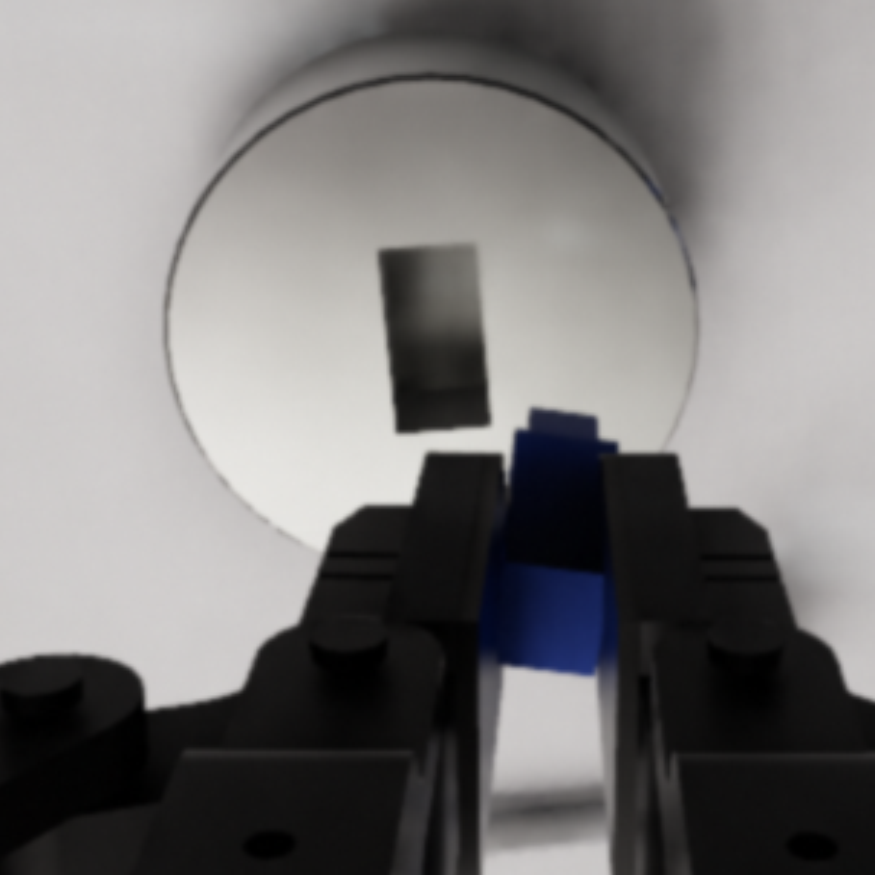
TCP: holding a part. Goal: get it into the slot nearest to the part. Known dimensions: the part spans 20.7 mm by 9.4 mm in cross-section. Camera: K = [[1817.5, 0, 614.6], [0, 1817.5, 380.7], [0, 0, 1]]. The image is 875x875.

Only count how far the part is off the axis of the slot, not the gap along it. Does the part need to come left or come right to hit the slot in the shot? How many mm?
Left, 10.5 mm
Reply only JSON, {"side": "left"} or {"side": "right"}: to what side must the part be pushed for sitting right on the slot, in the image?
{"side": "left"}
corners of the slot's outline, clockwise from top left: (377,249), (476,241), (491,426), (396,434)
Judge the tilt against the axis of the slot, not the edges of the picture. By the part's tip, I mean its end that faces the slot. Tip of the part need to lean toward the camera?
Yes
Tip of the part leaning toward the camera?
No
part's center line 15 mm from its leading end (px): (550,563)
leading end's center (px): (549,497)
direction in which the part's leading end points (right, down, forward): [-0.04, -0.33, 0.94]
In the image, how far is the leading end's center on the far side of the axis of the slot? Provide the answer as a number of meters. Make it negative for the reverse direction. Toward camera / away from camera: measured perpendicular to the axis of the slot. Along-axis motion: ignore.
0.0047
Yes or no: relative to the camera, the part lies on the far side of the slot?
Yes
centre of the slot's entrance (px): (435,339)
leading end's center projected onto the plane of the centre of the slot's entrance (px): (530,370)
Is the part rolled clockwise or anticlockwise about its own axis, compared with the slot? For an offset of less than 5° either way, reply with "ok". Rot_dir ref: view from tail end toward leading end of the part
clockwise
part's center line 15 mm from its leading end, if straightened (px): (560,568)
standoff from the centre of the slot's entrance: 0.0348 m
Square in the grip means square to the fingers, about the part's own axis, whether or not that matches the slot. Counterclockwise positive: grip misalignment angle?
-8.0°
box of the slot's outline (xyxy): [377, 241, 491, 434]
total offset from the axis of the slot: 0.0115 m
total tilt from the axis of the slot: 3.9°
